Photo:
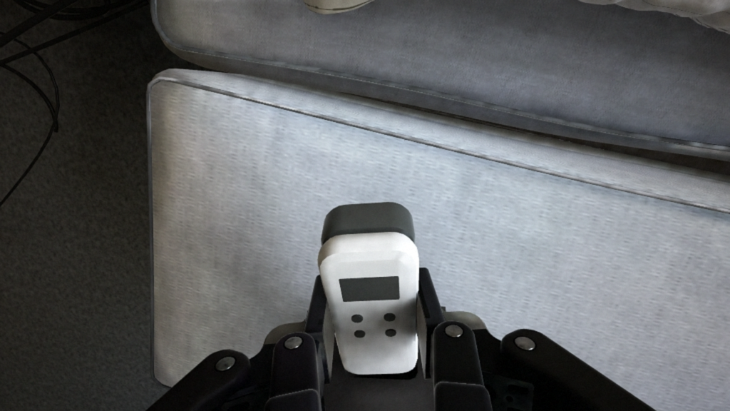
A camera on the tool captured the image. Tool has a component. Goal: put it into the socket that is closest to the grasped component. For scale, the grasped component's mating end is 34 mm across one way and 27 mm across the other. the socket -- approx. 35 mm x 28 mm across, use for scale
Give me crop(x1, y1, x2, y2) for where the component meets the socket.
crop(220, 111, 520, 411)
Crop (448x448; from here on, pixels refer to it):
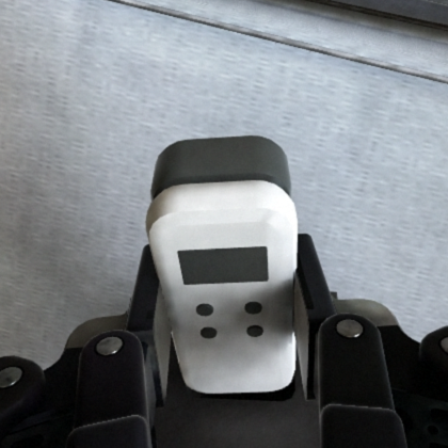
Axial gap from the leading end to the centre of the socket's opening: 6.3 mm
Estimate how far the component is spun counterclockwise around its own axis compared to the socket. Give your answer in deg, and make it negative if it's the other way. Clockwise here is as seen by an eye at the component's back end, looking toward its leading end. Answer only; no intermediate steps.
4
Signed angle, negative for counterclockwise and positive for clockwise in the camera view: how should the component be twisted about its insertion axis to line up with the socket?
4°
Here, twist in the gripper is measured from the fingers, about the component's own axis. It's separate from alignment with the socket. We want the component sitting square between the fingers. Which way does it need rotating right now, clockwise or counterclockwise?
It needs rotating counterclockwise, by 3°.
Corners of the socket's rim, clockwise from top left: (195, 323), (293, 326), (296, 402), (183, 397)
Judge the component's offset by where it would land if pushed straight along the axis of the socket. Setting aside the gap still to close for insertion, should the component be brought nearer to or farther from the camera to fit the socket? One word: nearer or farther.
farther
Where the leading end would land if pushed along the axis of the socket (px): (240, 368)
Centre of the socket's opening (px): (241, 359)
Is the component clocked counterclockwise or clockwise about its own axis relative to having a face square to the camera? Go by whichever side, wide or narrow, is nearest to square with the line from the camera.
Clockwise
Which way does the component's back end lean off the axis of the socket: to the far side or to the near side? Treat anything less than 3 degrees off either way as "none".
Near side
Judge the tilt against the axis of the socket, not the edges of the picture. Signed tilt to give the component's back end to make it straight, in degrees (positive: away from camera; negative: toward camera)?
+6°
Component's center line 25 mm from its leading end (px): (233, 309)
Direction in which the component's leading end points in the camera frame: [0.09, 0.79, 0.60]
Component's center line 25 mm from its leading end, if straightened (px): (233, 302)
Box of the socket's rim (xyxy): [183, 323, 296, 402]
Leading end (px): (239, 355)
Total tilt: 6 degrees
